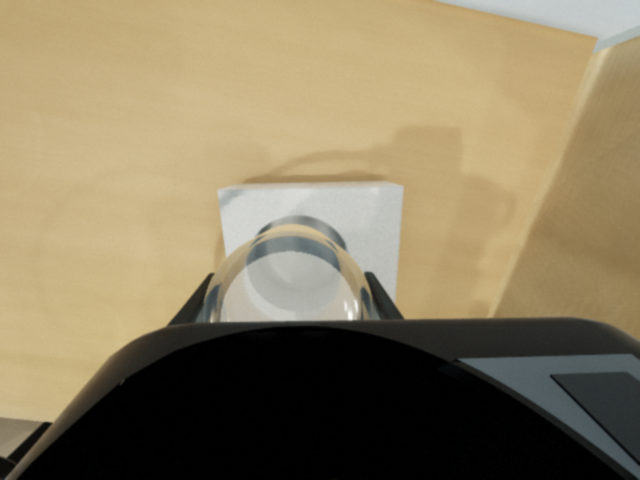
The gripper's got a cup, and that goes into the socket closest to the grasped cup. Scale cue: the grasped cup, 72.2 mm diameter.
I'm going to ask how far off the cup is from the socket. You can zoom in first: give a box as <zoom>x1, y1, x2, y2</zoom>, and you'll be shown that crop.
<zoom>70, 50, 410, 390</zoom>
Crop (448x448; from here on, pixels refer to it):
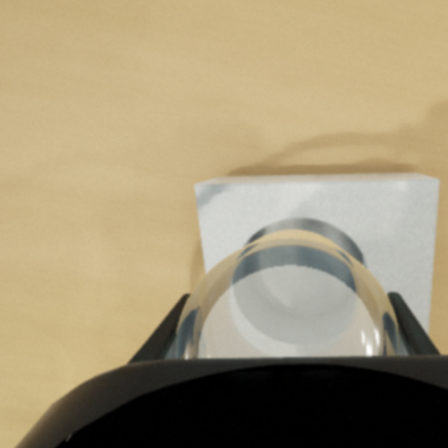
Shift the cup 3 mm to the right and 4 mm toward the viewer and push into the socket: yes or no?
No. Tilt the cup's rear end 14° away from the viewer, pivoting on its leading end. Then make that move, and push it straight in.
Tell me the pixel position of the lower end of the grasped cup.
[293, 297]
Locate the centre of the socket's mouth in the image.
[301, 284]
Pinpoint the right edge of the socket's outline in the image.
[367, 295]
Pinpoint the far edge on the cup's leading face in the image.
[283, 362]
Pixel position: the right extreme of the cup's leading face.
[359, 307]
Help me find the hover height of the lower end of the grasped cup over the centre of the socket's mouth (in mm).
9
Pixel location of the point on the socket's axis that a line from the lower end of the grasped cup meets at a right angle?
[300, 291]
